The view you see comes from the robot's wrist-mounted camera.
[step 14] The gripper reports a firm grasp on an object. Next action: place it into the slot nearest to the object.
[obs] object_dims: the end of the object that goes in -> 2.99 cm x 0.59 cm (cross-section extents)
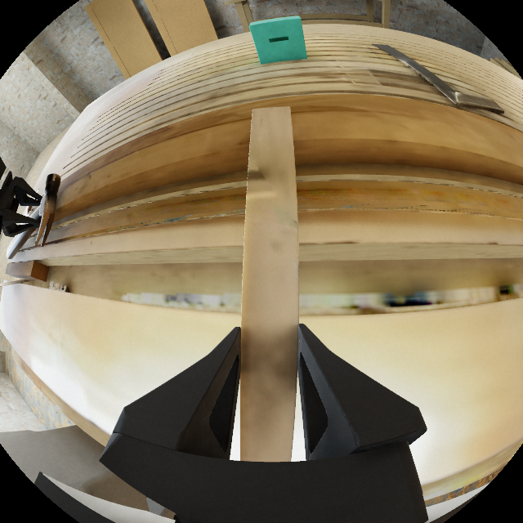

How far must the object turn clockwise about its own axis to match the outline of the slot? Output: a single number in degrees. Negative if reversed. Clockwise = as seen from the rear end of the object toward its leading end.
-3.9
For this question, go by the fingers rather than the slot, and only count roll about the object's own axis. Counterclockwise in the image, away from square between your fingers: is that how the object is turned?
Yes
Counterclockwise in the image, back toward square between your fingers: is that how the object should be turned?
No
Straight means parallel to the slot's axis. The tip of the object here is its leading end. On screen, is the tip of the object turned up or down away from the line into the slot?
up
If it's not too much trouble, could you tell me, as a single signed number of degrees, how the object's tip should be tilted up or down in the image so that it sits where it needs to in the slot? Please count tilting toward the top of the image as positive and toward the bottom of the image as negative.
-5.3°
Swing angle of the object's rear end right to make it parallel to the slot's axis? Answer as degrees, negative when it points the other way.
-0.7
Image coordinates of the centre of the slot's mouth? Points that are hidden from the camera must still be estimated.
[278, 39]
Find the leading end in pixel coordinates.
[271, 109]
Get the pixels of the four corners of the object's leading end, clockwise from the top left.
[252, 108], [290, 105], [290, 111], [253, 114]
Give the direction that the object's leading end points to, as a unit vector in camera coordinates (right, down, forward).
[0.02, -0.98, 0.22]
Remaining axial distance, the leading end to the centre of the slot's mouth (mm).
Hard to tell when looking along the axis: roughly 233 to 275 mm. A side view would help.
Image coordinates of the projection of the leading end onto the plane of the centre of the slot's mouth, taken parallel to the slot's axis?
[271, 39]
